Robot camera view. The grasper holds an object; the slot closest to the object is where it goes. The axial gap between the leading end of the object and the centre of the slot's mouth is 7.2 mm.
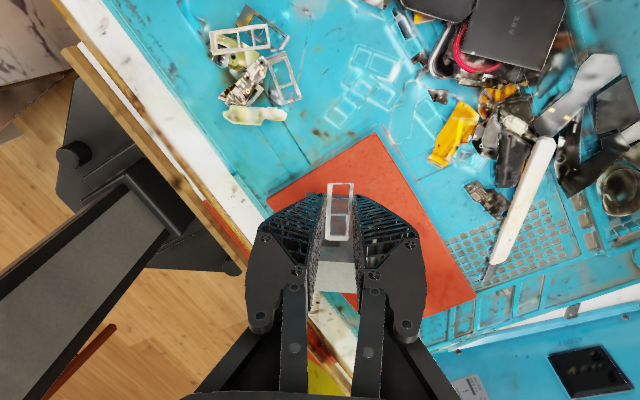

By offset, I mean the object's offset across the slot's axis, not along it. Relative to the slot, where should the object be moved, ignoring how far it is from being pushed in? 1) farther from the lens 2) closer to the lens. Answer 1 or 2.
1
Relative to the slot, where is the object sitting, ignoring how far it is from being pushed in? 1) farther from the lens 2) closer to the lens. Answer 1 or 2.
2
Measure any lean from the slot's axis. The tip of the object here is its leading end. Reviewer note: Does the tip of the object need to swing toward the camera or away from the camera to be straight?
The tip needs to swing 4° away from the camera.
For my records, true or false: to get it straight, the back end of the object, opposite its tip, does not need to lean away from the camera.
True
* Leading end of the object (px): [336, 239]
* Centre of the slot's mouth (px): [326, 243]
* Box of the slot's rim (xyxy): [311, 239, 341, 247]
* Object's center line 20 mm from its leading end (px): [338, 209]
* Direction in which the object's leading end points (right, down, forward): [-0.04, 0.91, 0.41]
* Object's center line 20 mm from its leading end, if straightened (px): [339, 210]
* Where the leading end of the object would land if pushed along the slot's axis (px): [335, 249]
